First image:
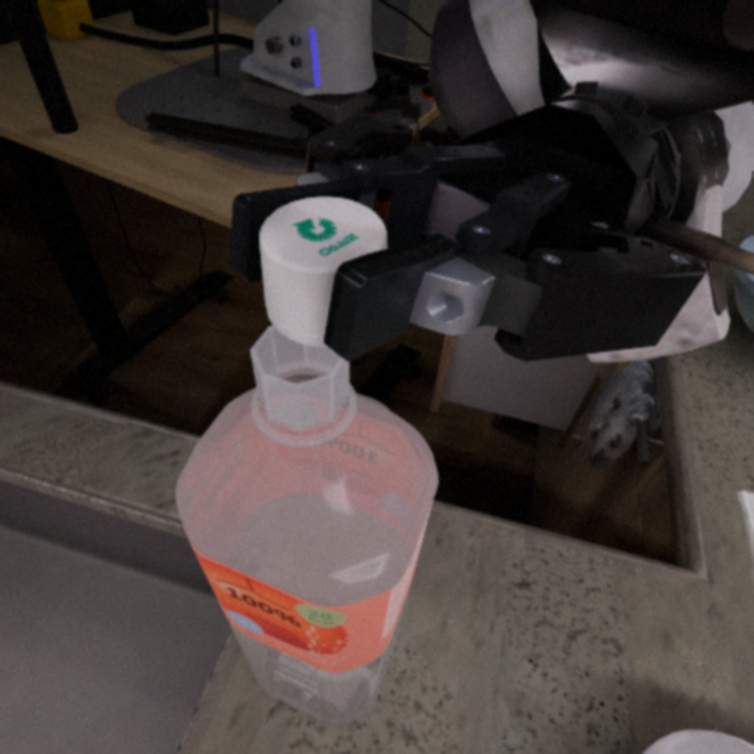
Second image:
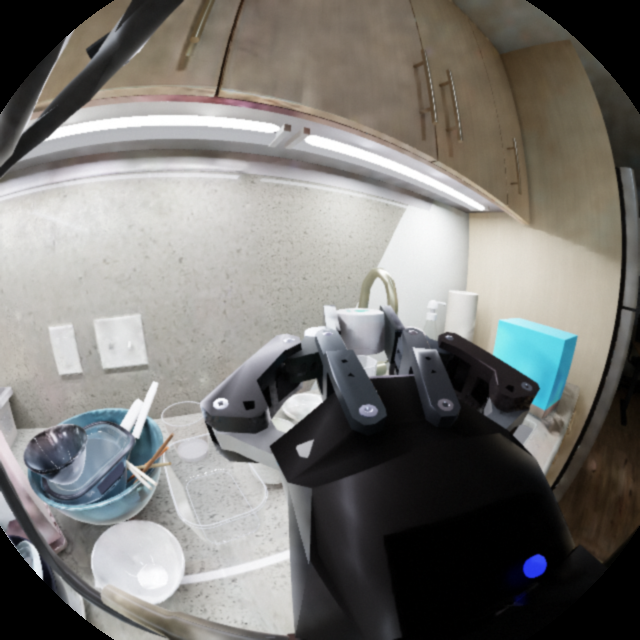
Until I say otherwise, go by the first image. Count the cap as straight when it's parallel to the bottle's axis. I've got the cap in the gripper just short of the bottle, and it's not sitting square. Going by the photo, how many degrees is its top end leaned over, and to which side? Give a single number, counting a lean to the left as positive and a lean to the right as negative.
2°
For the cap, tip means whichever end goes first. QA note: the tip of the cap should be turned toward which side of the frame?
Left
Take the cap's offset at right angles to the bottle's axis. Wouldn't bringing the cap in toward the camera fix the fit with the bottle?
Yes
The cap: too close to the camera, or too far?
Too far
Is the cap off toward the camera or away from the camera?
away from the camera
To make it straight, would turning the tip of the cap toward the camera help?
Yes
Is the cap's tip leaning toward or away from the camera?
It's leaning away from the camera.
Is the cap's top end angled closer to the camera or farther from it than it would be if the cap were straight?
It's angled closer to the camera.
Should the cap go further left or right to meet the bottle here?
left
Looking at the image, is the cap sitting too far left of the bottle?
No
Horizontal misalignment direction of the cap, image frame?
right
